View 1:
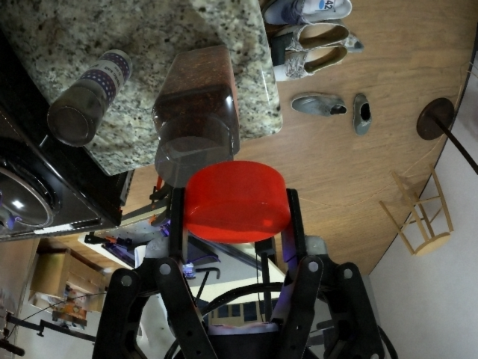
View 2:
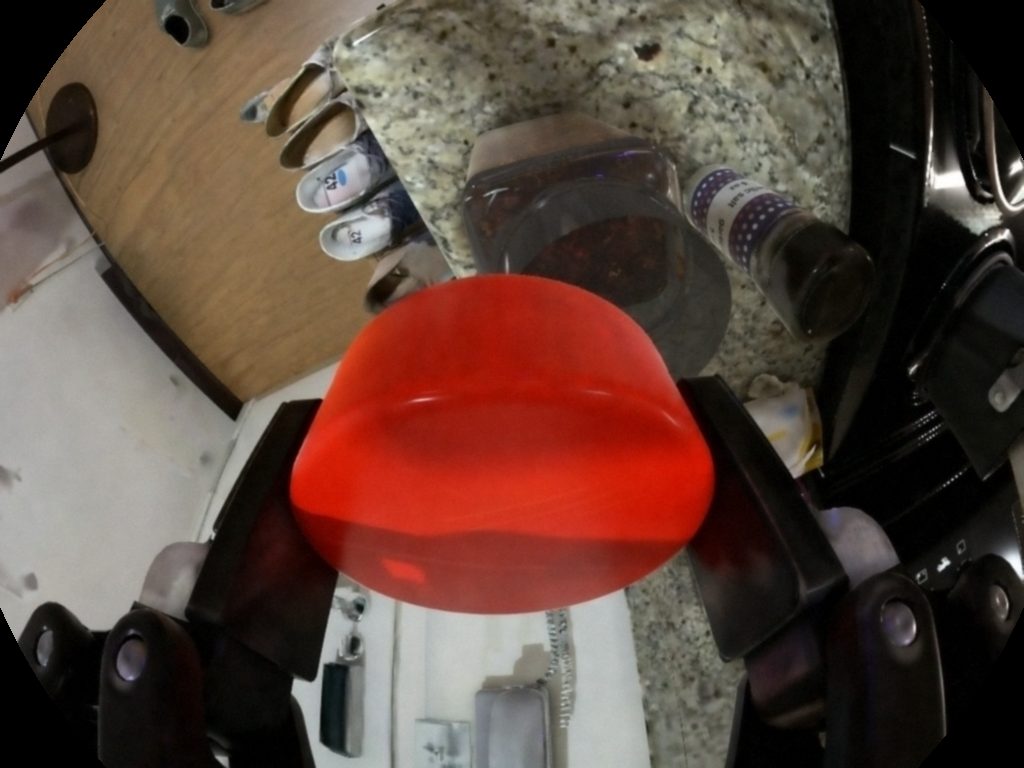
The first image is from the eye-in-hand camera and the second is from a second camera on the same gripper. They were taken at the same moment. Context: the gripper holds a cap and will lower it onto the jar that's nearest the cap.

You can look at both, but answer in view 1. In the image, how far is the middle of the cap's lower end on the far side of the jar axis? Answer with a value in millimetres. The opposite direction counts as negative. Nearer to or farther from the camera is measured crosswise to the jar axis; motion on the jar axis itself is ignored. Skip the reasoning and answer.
-3
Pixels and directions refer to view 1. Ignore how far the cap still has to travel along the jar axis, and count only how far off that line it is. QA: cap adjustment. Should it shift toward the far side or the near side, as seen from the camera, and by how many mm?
Far side, 3 mm
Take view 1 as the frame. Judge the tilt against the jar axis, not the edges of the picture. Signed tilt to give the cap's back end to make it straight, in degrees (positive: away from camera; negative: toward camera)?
-6°
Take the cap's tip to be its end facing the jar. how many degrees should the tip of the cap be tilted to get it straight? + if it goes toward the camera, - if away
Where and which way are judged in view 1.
-6°
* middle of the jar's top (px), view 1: [193, 167]
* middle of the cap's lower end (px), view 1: [235, 190]
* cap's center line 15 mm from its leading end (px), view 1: [236, 214]
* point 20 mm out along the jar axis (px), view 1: [191, 193]
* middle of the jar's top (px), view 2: [622, 335]
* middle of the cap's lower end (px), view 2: [502, 433]
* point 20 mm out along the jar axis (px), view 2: [653, 408]
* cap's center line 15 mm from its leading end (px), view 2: [505, 510]
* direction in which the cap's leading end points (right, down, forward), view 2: [-0.04, -0.62, 0.78]
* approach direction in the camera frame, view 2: [-0.05, -0.69, 0.72]
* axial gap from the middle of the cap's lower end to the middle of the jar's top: 20 mm
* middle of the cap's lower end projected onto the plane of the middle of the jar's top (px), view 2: [498, 355]
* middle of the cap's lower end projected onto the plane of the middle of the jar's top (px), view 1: [234, 165]
